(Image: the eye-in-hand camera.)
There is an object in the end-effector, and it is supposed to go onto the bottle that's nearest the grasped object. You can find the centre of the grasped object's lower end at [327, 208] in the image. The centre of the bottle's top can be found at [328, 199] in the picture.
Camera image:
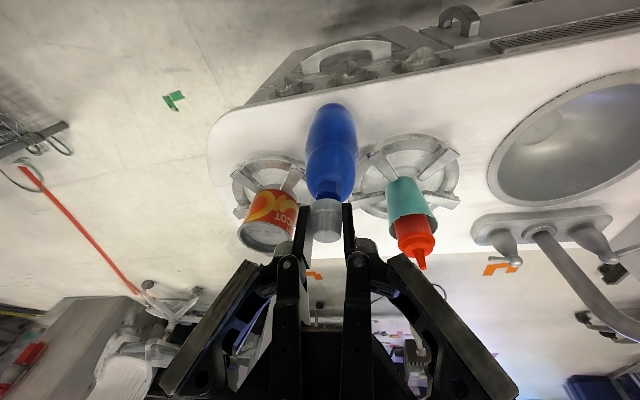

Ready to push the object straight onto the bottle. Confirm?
No. Swing the object's back end 3° left and 10° closer to the camera, pivoting on its leading end. Then guide it straight on.
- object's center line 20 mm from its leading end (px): [326, 232]
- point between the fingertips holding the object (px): [326, 212]
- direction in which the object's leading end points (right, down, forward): [0.04, -0.80, 0.59]
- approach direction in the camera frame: [0.08, -0.68, 0.73]
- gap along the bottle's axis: 0.91 cm
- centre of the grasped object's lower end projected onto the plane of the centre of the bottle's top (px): [327, 199]
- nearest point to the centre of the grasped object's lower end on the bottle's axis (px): [327, 208]
